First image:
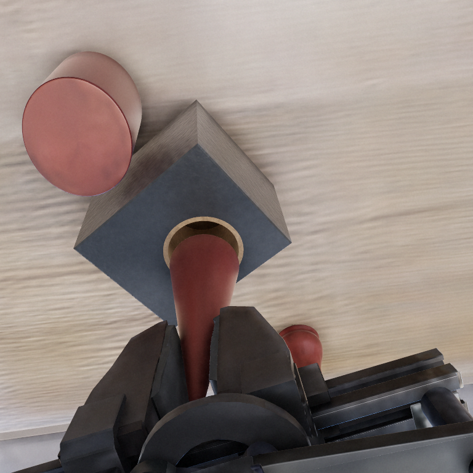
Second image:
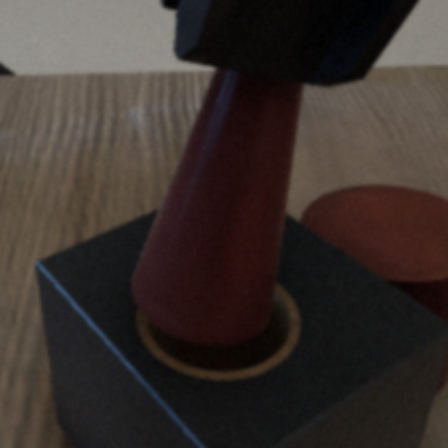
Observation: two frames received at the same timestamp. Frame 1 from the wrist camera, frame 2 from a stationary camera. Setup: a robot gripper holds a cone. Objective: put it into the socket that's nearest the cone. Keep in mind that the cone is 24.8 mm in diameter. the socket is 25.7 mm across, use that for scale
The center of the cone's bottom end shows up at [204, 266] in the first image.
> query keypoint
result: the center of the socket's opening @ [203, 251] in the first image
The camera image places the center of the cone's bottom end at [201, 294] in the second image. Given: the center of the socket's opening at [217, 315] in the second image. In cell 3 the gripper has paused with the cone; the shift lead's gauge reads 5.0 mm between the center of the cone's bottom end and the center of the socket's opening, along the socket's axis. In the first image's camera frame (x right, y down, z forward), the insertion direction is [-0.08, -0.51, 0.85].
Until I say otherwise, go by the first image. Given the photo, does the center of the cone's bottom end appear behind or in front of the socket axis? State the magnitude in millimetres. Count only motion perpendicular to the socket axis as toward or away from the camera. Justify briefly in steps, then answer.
The first image: leading end at [204, 266], socket at [203, 251]
The second image: leading end at [201, 294], socket at [217, 315]
Let g be the gap along the axis, d the offset away from the first image's camera, and s the offset to the right in the first image
s ≈ 0.1 mm
In the first image it looks 5.2 mm out along the axis: 0.54 g + 0.84 d = 5.2
In the second image it looks 3.4 mm out along the axis: 0.72 g - 0.02 d - 0.7 s = 3.4
Solving: g = 4.9 mm, d = 3.0 mm
So: 3.0 mm behind

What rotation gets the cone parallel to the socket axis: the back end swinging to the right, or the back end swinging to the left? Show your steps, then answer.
Leading end at [204, 266]
50 mm back along its center line: [200, 341]
If it were straight, that would be at [208, 368]
The difference has a component of 7.2 px to the left
At about 3.69 px/mm, that's 7.2 / 3.69 = 2.0 mm
Its back end leans asin(2.0 / 50) = 2° that way, so its leading end points to the right
So: Right

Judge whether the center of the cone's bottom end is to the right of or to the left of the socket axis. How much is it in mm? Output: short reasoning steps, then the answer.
Leading end at [204, 266], socket at [203, 251]
Gap along the axis ≈ 5.0 mm
Pushed straight in, it lands at [204, 258]
Its miss has a component of 0.3 px to the right
Scale that way ≈ 2.75 px/mm
Offset = 0.3 / 2.75 = 0.1 mm
So: 0.1 mm right

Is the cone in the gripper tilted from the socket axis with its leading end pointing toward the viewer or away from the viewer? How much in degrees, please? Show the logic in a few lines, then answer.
Leading end at [204, 266]
50 mm back along its center line: [200, 341]
If it were straight, that would be at [208, 368]
The difference has a component of 24.9 px toward the viewer
At about 2.72 px/mm, that's 24.9 / 2.72 = 9.2 mm
Its back end leans asin(9.2 / 50) = 11° that way, so its leading end points away from the viewer
So: 11 degrees away
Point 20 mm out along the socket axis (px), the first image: [204, 284]
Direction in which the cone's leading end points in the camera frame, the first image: [-0.03, -0.35, 0.94]
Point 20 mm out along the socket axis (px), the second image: [221, 226]
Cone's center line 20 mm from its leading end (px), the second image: [226, 201]
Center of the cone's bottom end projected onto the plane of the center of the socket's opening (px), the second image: [200, 315]
